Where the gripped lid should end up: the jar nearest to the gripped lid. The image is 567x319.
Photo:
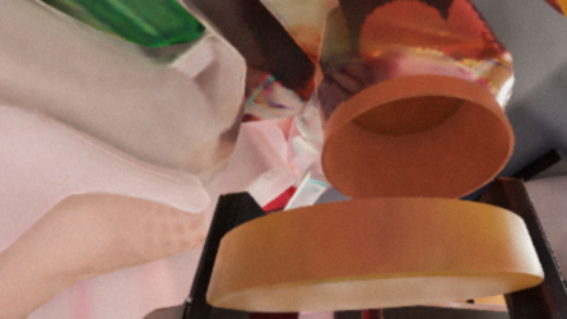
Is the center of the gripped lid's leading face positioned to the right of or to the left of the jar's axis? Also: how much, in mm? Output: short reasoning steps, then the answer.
Leading end at (375, 251), jar at (415, 164)
Gap along the axis ≈ 34.6 mm
Pushed straight on, it lands at (370, 153)
Its miss has a component of 43.3 px to the left
Scale that way ≈ 2.62 px/mm
Offset = 43.3 / 2.62 = 16.5 mm
=> 16.5 mm left
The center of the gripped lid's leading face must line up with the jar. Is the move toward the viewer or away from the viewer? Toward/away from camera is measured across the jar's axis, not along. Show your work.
Leading end at (375, 251), jar at (415, 164)
Gap along the axis ≈ 34.6 mm
Pushed straight on, it lands at (370, 153)
Its miss has a component of 15.8 px toward the viewer
Scale that way ≈ 1.56 px/mm
Offset = 15.8 / 1.56 = 10.1 mm
=> away
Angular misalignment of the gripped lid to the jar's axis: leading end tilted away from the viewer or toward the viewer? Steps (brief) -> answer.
If it were straight, the gripped lid would be seen about 71° from end-on
It's seen about 78° from end-on
Its rear end leans 78 - 71 = 7° away from the viewer, so its leading end points toward the viewer
=> toward
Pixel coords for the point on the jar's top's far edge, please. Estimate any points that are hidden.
(416, 208)
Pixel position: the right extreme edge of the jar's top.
(512, 154)
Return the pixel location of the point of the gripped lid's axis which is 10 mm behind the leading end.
(377, 292)
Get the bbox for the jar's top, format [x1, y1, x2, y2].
[321, 91, 514, 208]
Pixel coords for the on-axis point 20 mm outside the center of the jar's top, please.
(424, 212)
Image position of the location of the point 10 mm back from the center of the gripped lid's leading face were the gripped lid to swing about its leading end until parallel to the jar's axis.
(376, 292)
